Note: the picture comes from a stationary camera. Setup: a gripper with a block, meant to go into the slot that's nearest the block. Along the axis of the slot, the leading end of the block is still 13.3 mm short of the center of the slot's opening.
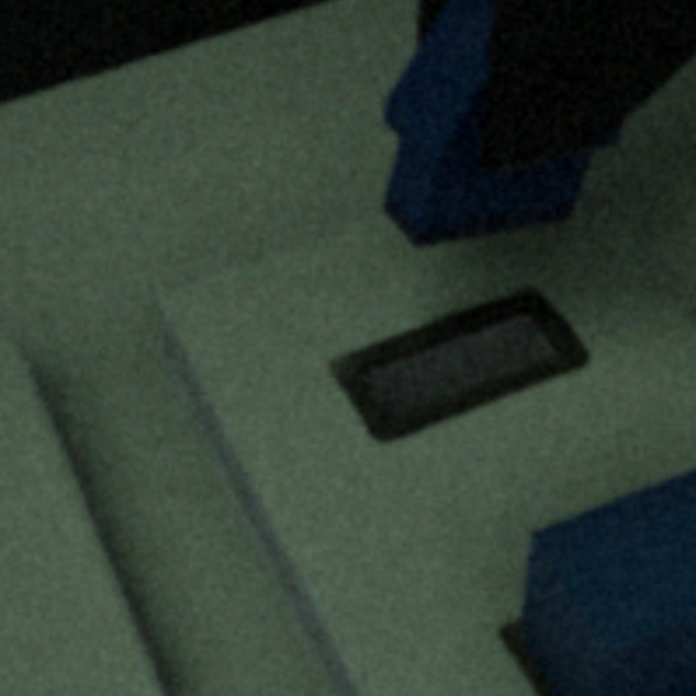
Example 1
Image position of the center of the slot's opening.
(460, 361)
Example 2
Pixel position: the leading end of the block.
(477, 213)
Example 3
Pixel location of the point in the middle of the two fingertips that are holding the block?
(506, 120)
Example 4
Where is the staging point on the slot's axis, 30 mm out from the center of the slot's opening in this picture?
(463, 134)
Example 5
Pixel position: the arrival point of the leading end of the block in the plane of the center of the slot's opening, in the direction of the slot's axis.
(475, 306)
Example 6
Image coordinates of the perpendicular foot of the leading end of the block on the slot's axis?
(461, 269)
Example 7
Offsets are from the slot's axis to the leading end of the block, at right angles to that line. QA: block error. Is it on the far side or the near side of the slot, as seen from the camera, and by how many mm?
Far side, 7.8 mm
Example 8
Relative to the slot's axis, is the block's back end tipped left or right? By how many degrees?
13° right
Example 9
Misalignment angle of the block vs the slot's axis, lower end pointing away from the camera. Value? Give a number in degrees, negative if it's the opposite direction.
-10
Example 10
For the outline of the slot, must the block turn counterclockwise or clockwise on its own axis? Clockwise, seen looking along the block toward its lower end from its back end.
clockwise
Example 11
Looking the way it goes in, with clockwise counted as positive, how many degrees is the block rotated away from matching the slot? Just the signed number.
-4
